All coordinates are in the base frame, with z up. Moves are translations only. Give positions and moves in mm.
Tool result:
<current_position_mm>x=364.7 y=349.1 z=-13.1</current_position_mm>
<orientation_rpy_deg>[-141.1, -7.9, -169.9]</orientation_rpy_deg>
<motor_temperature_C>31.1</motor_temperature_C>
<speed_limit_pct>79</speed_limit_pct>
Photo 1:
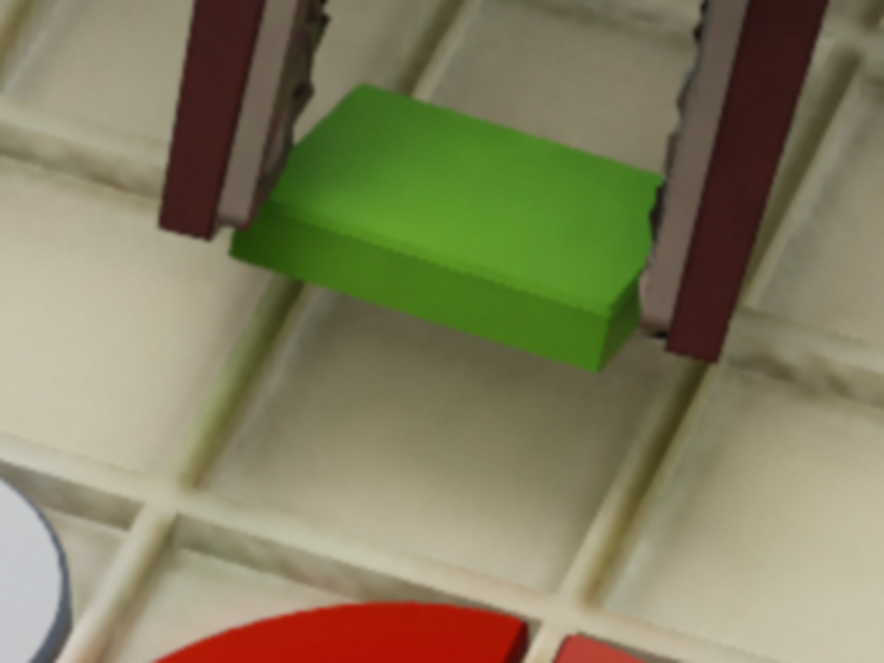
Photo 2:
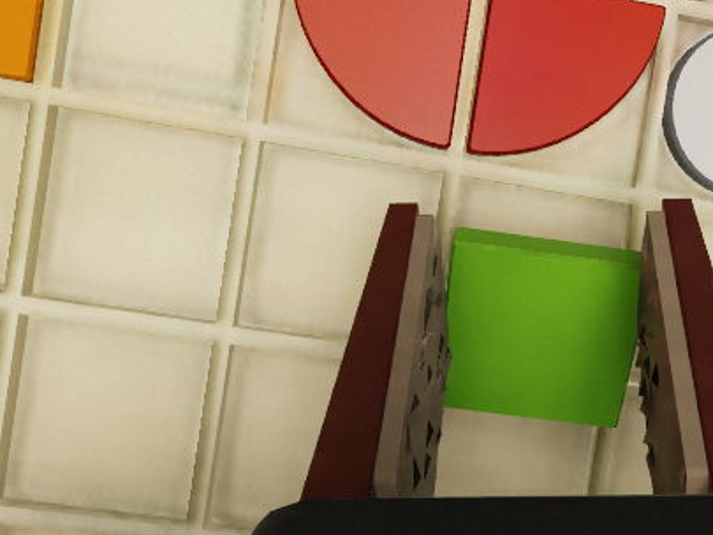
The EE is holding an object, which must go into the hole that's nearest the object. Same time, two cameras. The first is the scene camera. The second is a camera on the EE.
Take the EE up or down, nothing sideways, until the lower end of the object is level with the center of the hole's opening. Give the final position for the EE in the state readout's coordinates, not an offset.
x=364.7 y=349.1 z=-22.0
